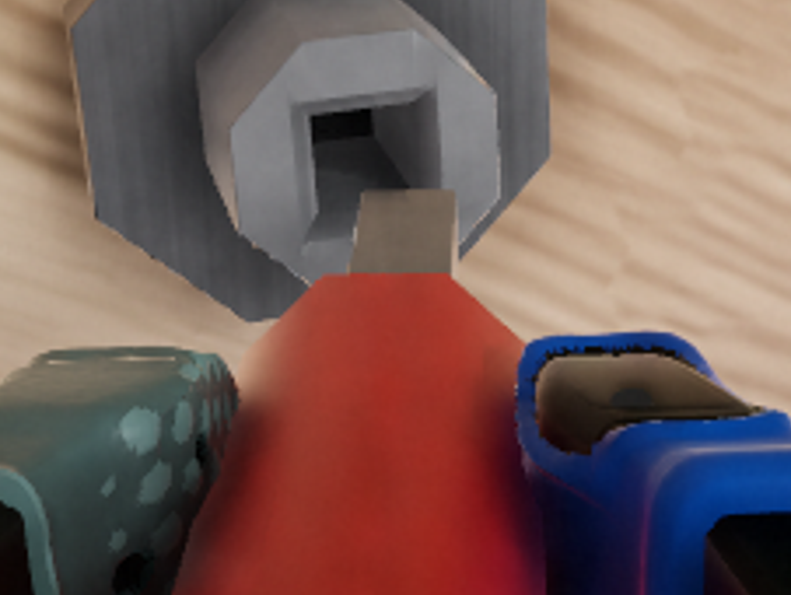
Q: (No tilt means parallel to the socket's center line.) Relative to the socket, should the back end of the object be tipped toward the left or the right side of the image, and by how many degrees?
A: Toward the right side, 16 degrees
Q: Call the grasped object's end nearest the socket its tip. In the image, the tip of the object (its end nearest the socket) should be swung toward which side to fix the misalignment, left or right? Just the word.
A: left
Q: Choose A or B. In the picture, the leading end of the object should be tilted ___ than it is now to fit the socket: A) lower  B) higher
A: B
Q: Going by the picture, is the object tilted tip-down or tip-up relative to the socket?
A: tip-down
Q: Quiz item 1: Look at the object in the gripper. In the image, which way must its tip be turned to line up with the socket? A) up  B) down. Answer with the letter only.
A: A
